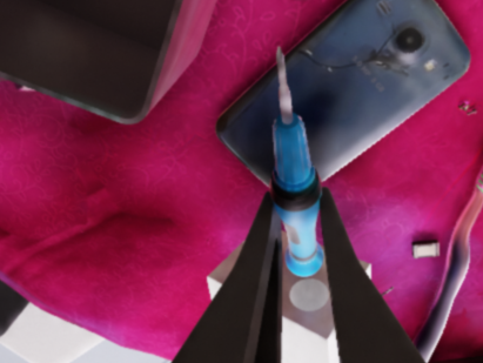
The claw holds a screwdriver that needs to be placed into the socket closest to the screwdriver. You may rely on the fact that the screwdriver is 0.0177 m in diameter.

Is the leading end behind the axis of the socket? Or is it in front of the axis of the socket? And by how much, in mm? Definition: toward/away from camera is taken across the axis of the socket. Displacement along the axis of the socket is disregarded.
2.0 mm behind
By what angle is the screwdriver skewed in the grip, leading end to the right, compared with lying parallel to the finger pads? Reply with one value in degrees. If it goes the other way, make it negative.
-2.6
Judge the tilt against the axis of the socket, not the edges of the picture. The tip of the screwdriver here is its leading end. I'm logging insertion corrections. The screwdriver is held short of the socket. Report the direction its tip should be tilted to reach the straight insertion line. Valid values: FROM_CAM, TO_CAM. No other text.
TO_CAM
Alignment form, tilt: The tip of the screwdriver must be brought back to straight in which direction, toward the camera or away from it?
The tip must be brought back 27.1° toward the camera.
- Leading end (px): x=304, y=256
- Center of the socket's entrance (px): x=309, y=294
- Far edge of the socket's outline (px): x=307, y=278
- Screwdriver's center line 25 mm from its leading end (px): x=301, y=234
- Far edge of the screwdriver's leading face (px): x=302, y=237
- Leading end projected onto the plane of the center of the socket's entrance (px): x=306, y=290
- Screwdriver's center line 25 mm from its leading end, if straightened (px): x=300, y=211
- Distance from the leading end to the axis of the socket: 2.2 mm
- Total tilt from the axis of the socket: 27.1°
